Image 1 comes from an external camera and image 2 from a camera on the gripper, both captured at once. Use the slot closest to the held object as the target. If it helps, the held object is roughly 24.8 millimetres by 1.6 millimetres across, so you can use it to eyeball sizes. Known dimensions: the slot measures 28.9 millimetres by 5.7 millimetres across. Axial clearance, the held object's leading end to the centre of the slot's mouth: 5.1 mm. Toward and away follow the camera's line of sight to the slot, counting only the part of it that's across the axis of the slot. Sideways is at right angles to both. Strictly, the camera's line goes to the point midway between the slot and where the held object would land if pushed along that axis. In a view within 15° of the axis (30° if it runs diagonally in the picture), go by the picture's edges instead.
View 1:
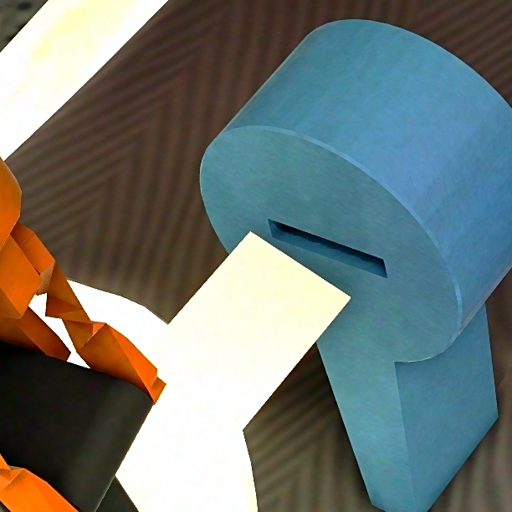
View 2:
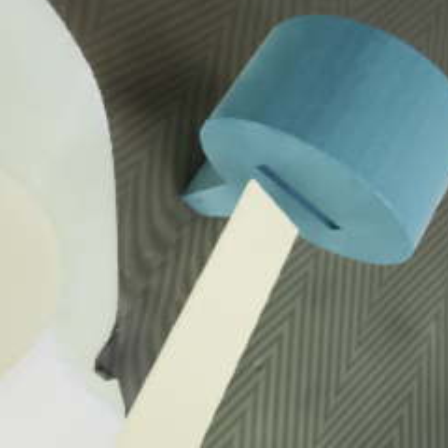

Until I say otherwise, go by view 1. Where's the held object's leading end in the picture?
(299, 265)

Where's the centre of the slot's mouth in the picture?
(327, 248)

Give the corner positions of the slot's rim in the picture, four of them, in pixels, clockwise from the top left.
(267, 218), (383, 259), (388, 278), (272, 237)

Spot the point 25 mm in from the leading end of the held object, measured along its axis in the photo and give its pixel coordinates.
(235, 340)

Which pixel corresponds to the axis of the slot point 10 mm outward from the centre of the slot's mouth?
(300, 280)

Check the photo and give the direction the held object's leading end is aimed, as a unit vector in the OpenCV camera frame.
[0.49, -0.59, 0.65]

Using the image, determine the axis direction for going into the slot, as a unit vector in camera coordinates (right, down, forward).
[0.53, -0.65, 0.55]

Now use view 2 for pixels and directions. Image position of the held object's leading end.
(276, 205)

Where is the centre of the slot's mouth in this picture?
(299, 198)

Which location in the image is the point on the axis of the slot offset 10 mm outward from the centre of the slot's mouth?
(280, 228)

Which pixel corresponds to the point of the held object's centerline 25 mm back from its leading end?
(235, 289)

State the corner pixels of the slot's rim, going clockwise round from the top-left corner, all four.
(254, 166), (264, 164), (342, 229), (330, 229)

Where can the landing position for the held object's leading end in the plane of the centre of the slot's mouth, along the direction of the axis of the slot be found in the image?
(285, 190)

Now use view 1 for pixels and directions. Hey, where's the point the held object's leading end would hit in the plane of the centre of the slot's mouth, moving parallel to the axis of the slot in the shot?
(313, 249)

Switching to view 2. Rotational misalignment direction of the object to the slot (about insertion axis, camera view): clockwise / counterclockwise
clockwise

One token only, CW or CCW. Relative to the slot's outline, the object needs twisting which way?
CCW

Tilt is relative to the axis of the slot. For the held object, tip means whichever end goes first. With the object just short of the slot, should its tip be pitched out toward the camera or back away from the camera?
Out toward the camera

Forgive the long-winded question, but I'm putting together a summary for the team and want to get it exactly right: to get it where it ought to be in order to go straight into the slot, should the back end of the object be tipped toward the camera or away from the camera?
Away

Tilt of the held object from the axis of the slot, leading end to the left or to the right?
Left

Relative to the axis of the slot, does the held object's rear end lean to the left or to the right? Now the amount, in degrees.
Right, 5.8 degrees

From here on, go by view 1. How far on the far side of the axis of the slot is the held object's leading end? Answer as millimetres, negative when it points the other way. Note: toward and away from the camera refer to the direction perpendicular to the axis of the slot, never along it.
3.7
